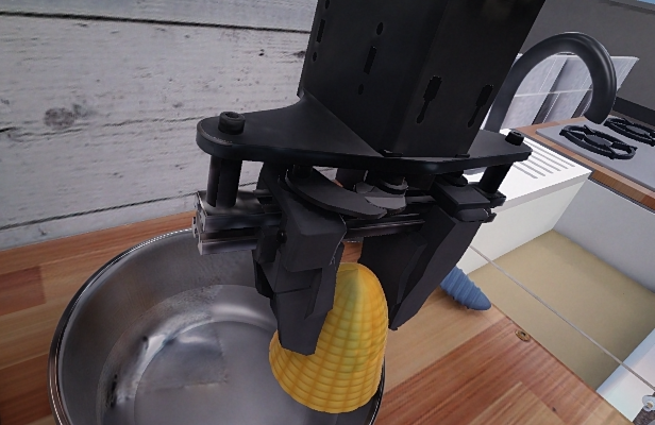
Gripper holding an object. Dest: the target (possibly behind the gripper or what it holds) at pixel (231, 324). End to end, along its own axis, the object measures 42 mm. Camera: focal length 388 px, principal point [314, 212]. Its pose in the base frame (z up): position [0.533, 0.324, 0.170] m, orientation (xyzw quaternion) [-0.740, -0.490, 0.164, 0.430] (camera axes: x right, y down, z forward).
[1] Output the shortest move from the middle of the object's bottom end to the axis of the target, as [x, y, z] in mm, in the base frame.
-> [-26.2, -25.8, 0.0]
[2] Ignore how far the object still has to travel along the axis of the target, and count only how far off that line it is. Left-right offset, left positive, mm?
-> -36.0 mm
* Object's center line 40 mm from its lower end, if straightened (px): [351, 279]
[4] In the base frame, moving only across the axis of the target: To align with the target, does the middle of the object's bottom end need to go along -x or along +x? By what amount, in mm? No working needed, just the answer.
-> -x, 26.2 mm
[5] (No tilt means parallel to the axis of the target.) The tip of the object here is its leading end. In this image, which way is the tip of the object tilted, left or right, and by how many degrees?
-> Left, 2.4 degrees
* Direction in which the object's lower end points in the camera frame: [-0.23, 0.83, 0.51]
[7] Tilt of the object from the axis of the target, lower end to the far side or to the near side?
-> Near side
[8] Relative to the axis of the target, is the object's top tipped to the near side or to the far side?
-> Far side
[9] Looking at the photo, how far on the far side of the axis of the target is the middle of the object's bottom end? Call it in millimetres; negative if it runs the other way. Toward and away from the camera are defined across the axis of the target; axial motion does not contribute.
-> -7.4
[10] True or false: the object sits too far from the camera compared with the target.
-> False
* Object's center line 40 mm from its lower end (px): [357, 274]
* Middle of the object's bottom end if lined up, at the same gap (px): [231, 321]
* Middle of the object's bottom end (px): [325, 357]
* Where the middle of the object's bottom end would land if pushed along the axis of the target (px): [324, 360]
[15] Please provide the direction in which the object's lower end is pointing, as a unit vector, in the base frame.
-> [0.04, -0.07, -1.00]
